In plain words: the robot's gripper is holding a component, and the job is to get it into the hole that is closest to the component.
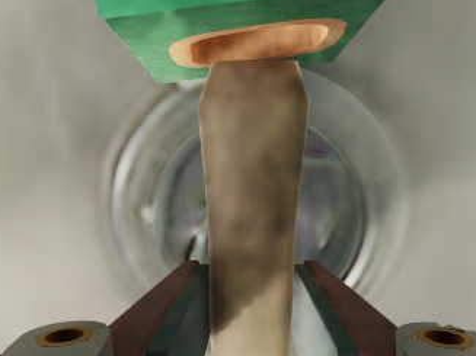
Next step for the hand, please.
Swing the component's back end 6.6° to the right and 2.5° toward the viewer, pivoting on its leading end. Shift the component 2.9 mm toward the viewer. Then push it straight in.

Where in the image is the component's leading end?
(254, 59)

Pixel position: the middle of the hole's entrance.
(256, 46)

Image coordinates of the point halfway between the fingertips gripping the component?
(251, 298)

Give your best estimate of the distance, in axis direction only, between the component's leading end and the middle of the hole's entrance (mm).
1.5

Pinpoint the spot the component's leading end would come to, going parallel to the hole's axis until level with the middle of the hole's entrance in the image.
(253, 50)

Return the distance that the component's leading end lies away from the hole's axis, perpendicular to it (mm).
2.9
